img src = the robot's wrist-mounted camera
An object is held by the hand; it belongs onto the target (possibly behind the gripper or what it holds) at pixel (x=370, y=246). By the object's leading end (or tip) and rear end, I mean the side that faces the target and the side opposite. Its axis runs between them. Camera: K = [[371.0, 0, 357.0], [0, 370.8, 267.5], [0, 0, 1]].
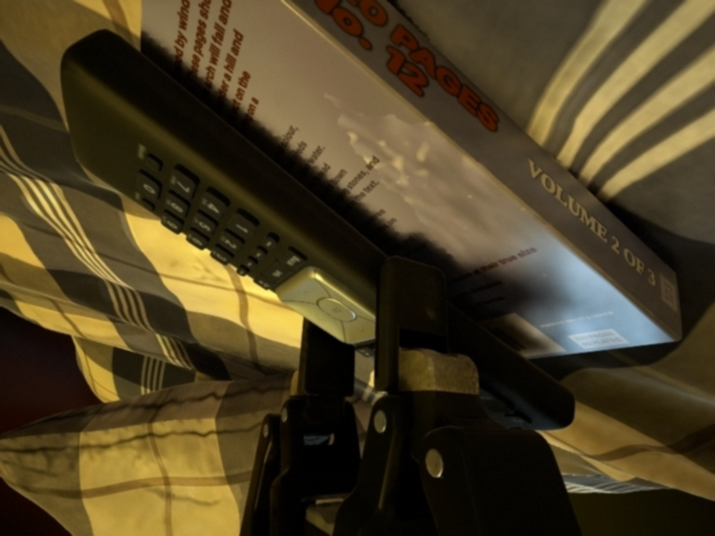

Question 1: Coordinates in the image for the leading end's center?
(358, 264)

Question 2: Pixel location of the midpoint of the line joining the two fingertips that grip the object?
(366, 281)

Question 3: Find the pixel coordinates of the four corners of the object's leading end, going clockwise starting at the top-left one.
(117, 31), (564, 383), (484, 386), (117, 126)

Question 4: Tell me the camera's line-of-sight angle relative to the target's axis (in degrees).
55.8

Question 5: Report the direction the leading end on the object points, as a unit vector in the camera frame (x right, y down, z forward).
[0.38, -0.77, 0.52]

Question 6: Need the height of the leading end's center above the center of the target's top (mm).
4.8

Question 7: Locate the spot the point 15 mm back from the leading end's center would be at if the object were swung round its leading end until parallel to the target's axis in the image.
(342, 298)

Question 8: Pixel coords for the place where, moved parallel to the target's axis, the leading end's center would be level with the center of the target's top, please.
(362, 254)

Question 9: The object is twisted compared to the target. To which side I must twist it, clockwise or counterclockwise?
Counterclockwise

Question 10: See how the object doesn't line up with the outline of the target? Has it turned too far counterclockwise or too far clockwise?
clockwise

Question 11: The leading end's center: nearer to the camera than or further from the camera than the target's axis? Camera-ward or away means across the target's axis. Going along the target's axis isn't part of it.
Further

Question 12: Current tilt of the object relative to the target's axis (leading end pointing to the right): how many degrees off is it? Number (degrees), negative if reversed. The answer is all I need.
1.7

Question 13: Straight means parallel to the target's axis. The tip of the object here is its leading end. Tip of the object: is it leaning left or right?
Right.

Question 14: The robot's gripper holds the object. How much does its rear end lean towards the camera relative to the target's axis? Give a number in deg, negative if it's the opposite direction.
0.7
